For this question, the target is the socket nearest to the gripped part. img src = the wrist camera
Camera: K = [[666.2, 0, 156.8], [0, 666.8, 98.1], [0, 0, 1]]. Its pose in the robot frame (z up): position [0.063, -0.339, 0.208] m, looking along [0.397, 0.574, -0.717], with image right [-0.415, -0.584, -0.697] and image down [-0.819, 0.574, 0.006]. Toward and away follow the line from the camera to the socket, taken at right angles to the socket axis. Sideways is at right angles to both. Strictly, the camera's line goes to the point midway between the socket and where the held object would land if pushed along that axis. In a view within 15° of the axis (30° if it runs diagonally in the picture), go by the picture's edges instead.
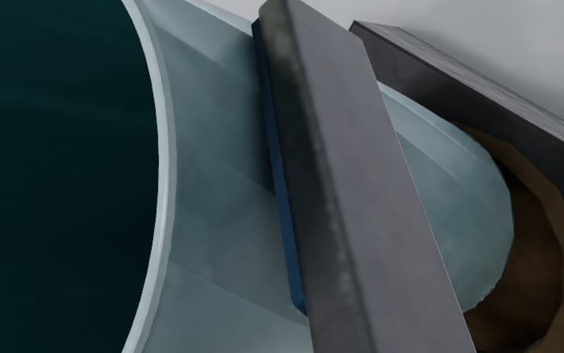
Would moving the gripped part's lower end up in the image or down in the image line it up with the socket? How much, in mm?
Down, 12 mm
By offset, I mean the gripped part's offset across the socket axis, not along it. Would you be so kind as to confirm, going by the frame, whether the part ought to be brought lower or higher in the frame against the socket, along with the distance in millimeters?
Lower, 12 mm
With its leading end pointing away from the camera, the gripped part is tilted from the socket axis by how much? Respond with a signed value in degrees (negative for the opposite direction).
-2.3
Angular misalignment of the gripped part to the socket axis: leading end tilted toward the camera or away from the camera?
Toward
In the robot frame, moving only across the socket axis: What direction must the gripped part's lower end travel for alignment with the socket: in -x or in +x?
-x
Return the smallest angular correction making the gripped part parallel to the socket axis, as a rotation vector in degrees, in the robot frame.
[1, -11, 0]
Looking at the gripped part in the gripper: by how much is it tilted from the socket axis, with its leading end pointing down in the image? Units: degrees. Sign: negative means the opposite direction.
11.1
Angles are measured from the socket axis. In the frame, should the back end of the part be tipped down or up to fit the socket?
down
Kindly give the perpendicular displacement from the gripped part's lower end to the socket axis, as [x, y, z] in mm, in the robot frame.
[-11.4, 4.4, 0.0]
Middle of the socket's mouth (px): [429, 254]
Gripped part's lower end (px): [409, 216]
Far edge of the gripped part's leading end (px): [330, 248]
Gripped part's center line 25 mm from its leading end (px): [358, 213]
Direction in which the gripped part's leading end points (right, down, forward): [0.77, 0.15, 0.62]
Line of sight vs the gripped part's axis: 30.3°
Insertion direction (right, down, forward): [0.70, -0.01, 0.72]
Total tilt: 11.3°
